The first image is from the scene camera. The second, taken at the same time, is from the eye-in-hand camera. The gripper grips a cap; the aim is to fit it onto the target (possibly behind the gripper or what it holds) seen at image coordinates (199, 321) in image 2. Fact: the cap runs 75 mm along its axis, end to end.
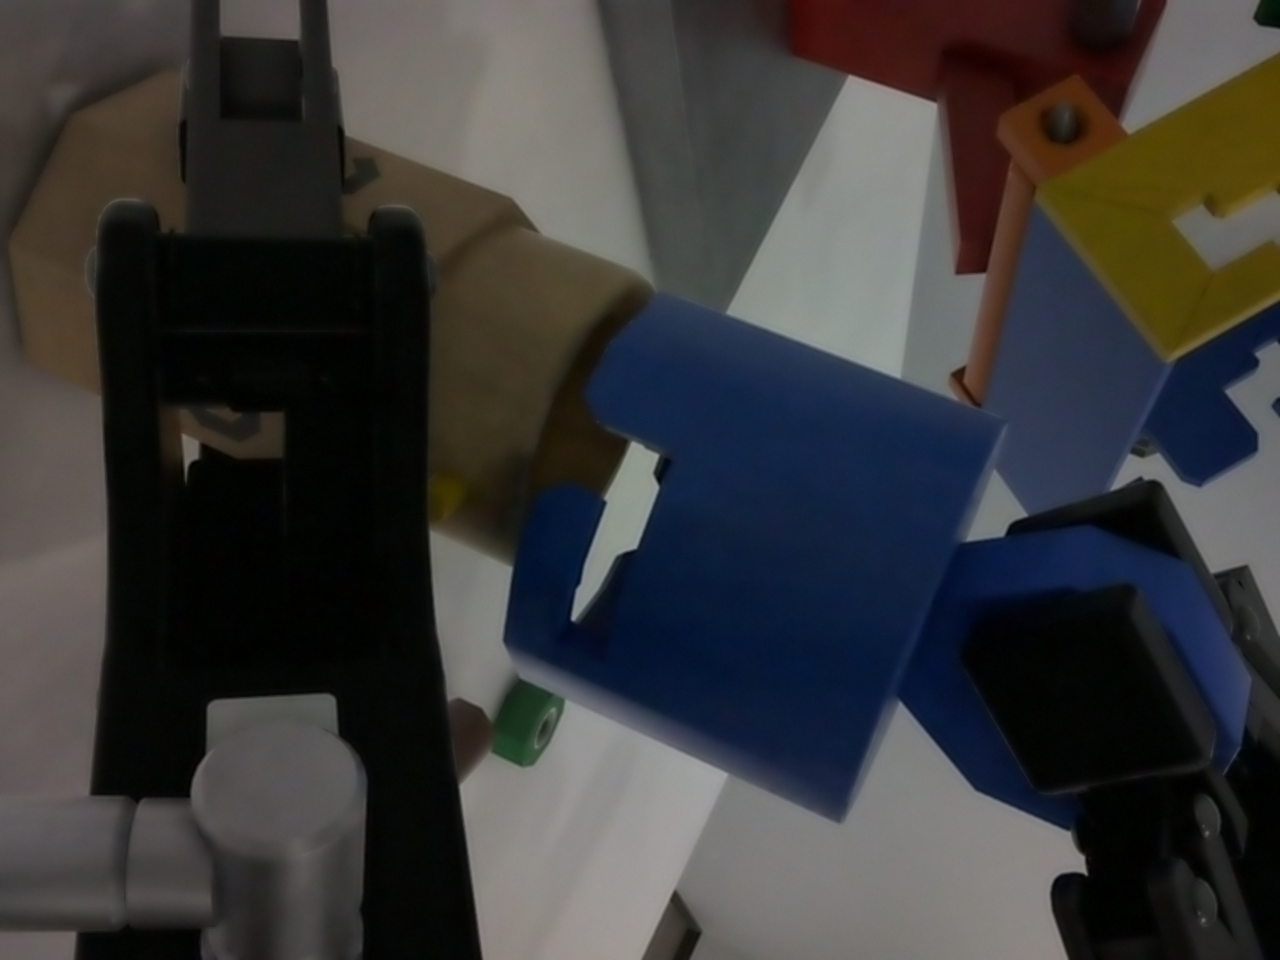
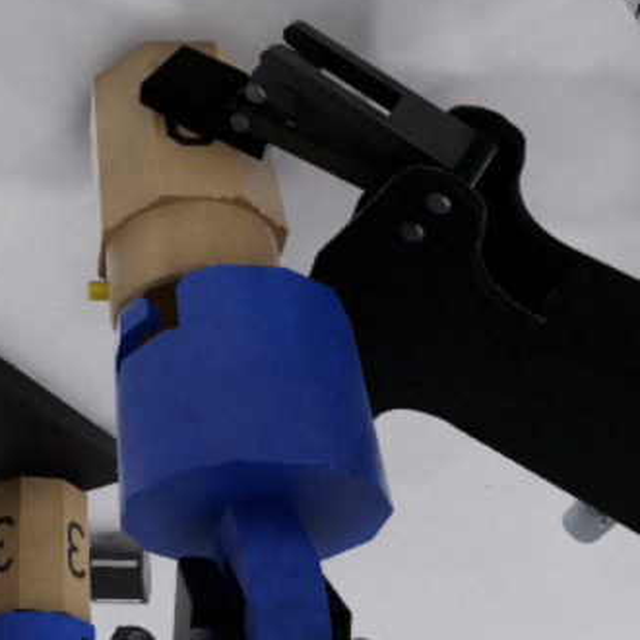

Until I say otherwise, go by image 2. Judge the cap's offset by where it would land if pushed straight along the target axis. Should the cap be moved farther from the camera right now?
Yes

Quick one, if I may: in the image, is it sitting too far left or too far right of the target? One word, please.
right
